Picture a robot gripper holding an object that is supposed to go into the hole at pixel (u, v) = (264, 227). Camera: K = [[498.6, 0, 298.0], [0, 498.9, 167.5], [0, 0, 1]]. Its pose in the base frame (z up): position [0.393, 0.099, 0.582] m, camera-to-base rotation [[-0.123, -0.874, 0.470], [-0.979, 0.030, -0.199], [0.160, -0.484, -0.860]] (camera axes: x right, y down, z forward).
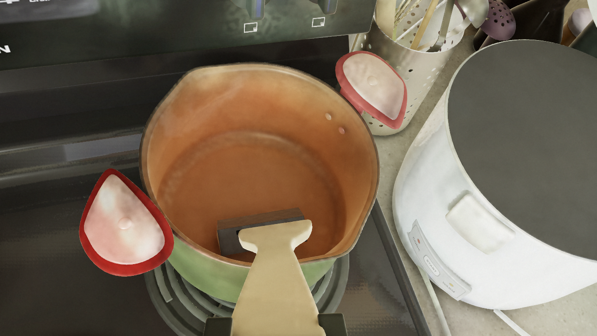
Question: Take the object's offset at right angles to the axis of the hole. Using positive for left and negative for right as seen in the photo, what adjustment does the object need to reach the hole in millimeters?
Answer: +9.7 mm

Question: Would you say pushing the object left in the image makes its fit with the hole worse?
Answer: No

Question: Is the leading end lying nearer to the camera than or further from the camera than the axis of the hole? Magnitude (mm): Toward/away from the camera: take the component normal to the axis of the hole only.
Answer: 24.7 mm nearer

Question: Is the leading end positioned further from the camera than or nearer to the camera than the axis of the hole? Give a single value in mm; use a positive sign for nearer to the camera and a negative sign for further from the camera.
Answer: 24.7

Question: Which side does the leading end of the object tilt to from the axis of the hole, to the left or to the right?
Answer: Right

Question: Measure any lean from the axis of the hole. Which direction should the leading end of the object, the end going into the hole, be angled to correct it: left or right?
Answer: left

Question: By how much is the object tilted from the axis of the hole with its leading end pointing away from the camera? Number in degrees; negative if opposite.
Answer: 10

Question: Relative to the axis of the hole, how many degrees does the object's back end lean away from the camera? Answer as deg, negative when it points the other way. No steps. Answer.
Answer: -10

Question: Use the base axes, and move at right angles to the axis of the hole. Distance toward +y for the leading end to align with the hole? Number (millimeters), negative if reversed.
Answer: 1.5

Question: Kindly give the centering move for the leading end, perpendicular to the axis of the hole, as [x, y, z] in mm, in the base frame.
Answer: [-20.8, 1.5, -16.4]

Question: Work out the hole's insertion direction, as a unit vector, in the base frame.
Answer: [0.62, -0.05, -0.79]

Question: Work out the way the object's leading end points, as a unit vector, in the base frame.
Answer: [0.48, -0.16, -0.86]

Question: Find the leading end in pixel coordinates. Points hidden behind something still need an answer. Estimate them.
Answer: [275, 225]

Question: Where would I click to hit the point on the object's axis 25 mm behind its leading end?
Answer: [275, 229]

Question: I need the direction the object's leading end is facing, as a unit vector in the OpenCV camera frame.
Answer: [-0.04, -0.01, 1.00]

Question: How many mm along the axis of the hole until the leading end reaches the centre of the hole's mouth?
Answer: Hard to tell at this size: probably 72 to 122 mm. A closer look would help.

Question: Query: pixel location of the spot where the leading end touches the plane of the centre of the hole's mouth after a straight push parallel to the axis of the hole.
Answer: [266, 201]
